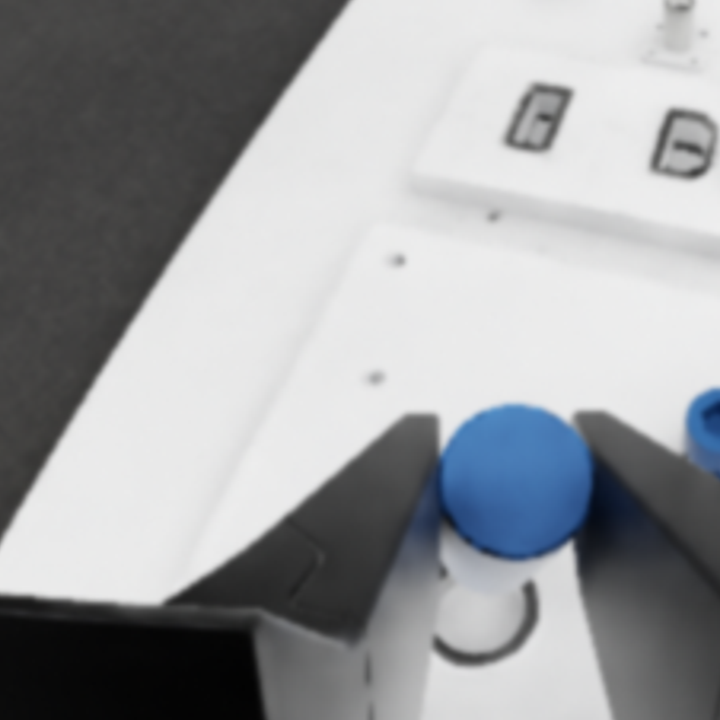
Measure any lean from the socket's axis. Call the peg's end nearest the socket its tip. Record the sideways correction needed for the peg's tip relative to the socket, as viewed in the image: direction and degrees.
Right, 4°
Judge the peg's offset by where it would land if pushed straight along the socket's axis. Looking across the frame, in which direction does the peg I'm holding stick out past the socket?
To the right.
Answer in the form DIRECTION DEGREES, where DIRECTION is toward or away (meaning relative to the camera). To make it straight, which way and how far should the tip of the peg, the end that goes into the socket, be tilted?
toward 16
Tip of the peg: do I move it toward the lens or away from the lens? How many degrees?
Toward the lens, 16°
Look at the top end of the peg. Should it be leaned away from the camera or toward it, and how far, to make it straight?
Away from the camera, 16 degrees
